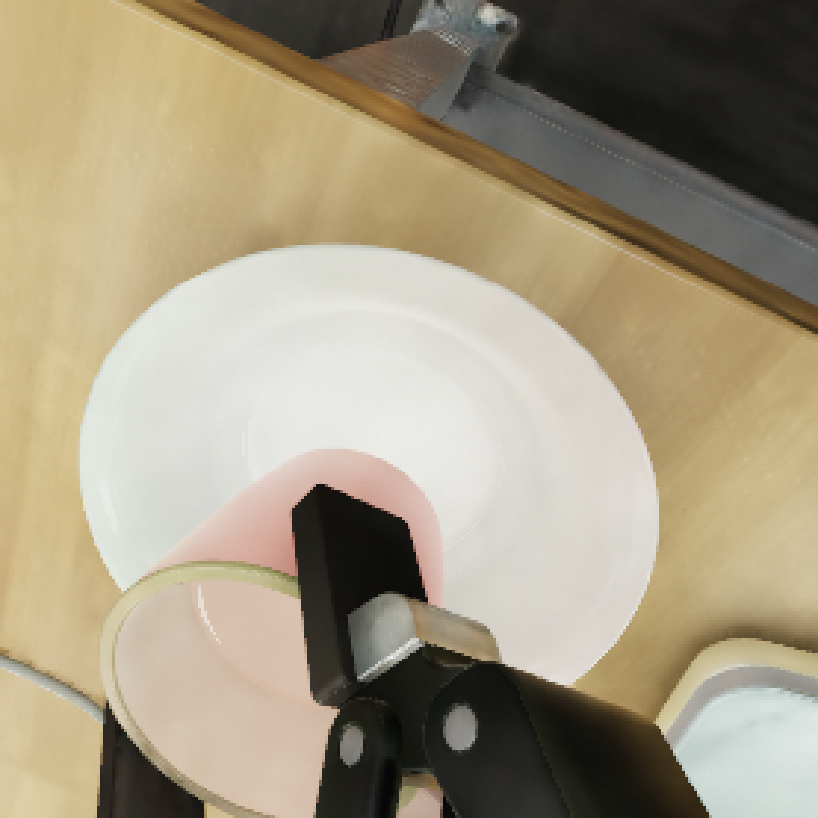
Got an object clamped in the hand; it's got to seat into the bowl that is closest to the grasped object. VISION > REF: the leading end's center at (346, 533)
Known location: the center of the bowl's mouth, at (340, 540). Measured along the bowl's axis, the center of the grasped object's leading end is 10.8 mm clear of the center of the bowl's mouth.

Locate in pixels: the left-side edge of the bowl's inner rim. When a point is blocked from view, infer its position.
(85, 453)

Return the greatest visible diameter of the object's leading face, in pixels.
193 px

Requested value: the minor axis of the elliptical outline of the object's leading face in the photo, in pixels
158 px

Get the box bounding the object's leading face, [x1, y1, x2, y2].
[257, 445, 443, 610]

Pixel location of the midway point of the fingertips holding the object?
(242, 598)

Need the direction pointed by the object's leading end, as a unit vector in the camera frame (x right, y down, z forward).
[0.33, -0.50, 0.80]

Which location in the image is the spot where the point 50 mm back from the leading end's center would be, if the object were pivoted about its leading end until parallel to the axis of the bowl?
(298, 673)

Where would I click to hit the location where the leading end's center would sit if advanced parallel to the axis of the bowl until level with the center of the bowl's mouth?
(354, 509)

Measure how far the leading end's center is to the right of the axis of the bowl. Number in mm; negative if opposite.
0.8

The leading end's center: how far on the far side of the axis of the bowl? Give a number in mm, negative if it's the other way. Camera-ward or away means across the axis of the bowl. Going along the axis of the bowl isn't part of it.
-11.3

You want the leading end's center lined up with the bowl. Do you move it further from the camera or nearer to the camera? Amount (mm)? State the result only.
further, 11.3 mm

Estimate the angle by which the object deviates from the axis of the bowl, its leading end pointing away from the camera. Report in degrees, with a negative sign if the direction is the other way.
3

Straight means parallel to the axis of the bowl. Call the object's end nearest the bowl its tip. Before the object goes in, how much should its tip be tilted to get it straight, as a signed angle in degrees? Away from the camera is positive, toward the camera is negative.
-3°

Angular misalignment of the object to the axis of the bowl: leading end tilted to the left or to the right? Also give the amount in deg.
right, 5°

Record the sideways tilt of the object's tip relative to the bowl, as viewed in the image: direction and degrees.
Right, 5°
